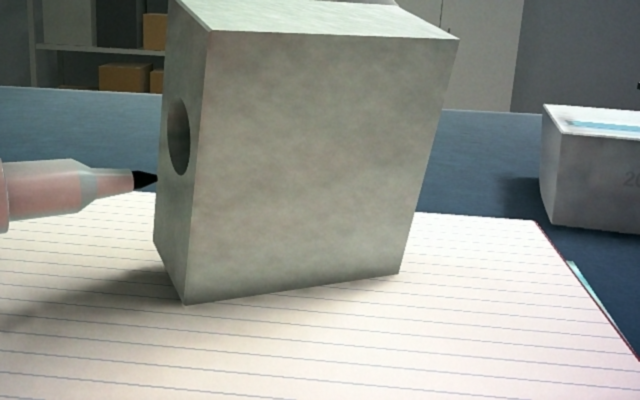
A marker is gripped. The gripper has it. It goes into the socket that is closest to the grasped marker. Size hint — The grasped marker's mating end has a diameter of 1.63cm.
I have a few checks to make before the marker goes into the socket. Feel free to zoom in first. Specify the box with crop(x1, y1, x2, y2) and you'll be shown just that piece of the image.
crop(0, 20, 290, 310)
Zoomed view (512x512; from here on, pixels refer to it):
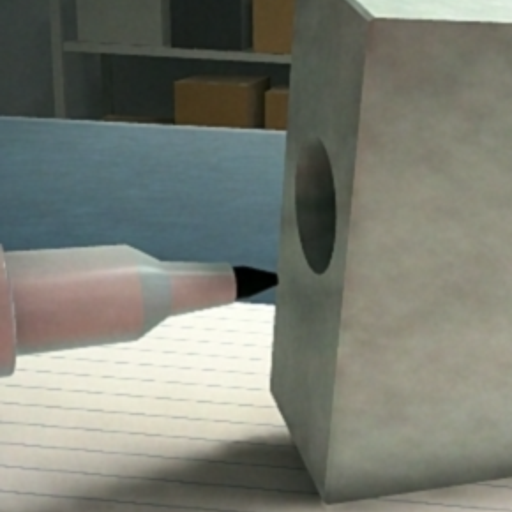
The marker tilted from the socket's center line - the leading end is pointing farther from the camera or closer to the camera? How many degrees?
Farther, 4°
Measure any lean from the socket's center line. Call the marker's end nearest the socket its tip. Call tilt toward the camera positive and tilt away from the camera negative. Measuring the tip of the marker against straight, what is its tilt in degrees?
-4°
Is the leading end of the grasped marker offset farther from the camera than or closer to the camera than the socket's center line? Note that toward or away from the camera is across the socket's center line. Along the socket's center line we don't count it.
Closer
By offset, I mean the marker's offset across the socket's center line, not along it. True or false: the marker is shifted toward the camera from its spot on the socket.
True
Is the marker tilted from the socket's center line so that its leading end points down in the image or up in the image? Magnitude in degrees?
Up, 2°
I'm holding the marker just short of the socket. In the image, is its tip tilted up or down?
Up
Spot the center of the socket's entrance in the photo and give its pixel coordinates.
[314, 204]
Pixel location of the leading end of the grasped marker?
[276, 279]
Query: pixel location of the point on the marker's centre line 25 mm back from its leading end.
[68, 298]
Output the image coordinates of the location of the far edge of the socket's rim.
[295, 207]
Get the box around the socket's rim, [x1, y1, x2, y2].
[295, 133, 336, 274]
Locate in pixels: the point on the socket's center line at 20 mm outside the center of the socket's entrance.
[156, 209]
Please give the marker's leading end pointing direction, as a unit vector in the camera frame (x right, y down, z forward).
[0.85, -0.11, 0.52]
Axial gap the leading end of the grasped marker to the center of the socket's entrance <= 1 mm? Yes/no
No
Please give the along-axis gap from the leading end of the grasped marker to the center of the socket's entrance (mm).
6 mm
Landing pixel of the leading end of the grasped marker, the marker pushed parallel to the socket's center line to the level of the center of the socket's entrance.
[324, 276]
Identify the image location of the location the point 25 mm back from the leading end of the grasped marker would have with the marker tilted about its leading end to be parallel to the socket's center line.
[66, 292]
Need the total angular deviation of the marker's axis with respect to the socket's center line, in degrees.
4°
